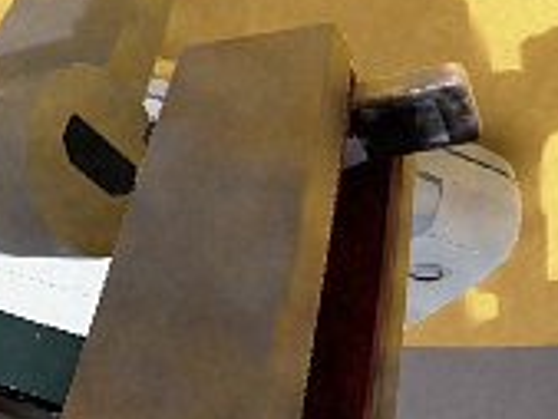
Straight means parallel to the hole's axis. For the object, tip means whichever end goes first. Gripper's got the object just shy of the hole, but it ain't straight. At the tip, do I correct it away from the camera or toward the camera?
Away
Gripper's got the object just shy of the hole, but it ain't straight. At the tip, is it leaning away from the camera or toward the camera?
Toward
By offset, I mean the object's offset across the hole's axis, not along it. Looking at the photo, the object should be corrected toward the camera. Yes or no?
Yes
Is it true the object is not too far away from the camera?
No
